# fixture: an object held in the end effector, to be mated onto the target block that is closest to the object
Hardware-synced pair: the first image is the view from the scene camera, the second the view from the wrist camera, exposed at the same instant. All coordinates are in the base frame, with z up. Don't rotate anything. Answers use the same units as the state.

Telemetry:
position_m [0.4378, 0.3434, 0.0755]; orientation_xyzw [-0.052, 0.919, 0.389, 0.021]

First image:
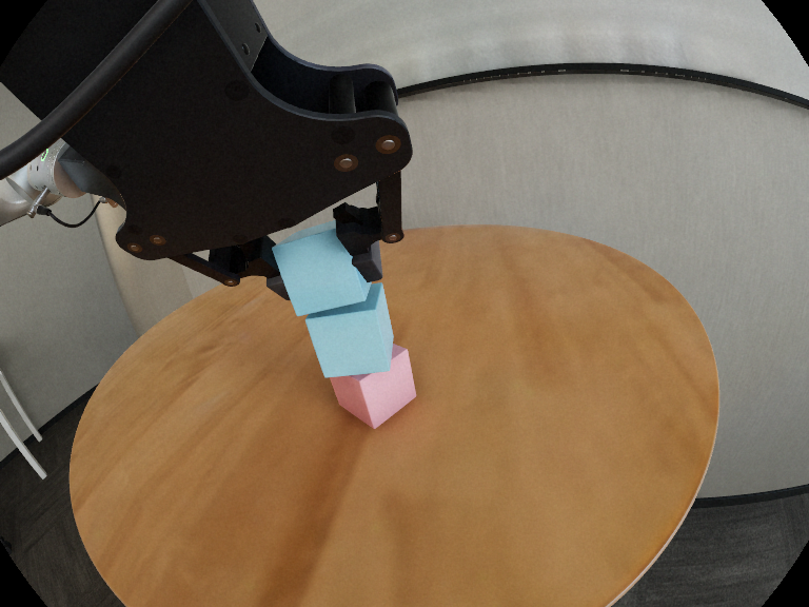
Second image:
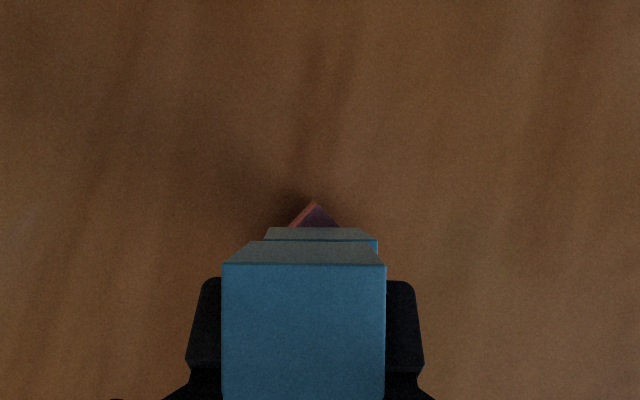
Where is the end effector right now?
[0.4378, 0.3434, 0.0755]

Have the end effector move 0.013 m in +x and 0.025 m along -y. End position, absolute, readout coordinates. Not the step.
[0.4508, 0.3184, 0.0755]
